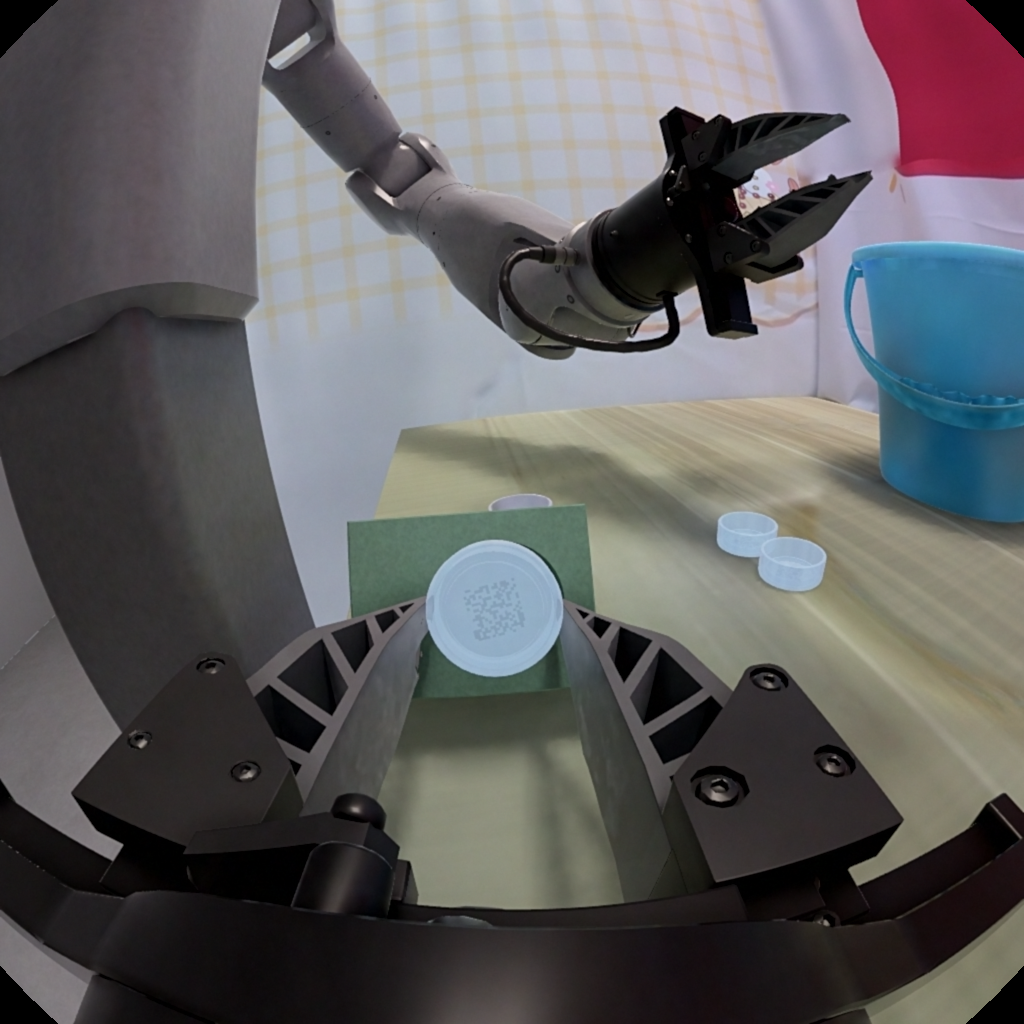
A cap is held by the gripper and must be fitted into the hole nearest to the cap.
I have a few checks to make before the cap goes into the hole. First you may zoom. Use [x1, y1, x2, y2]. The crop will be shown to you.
[350, 490, 610, 750]
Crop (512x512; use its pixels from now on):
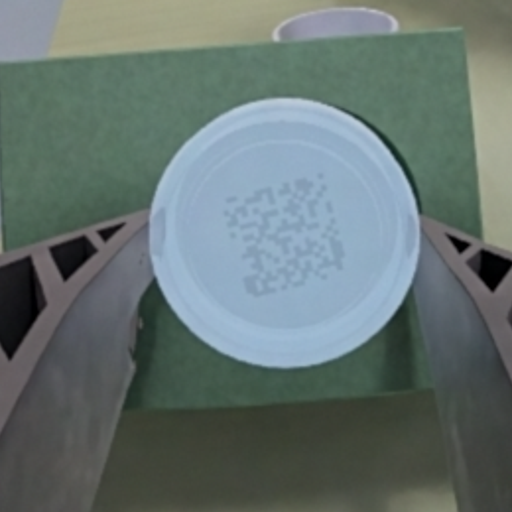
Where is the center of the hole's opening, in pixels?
(299, 223)
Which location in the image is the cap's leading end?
(286, 223)
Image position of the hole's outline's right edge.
(422, 222)
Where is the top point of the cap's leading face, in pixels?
(285, 98)
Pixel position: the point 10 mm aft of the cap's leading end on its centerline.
(283, 237)
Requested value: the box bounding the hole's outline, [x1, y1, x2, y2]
[176, 100, 422, 345]
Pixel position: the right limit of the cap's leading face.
(411, 222)
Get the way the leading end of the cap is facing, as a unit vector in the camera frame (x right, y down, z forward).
[-0.01, 0.02, 1.00]
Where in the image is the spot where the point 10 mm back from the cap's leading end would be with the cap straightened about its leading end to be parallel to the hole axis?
(285, 224)
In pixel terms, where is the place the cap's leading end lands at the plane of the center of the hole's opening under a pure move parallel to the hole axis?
(286, 222)
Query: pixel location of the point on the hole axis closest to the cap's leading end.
(299, 223)
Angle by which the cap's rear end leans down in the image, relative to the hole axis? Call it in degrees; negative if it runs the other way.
9
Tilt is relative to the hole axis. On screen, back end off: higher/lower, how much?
Lower, 9°
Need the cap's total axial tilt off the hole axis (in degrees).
9°
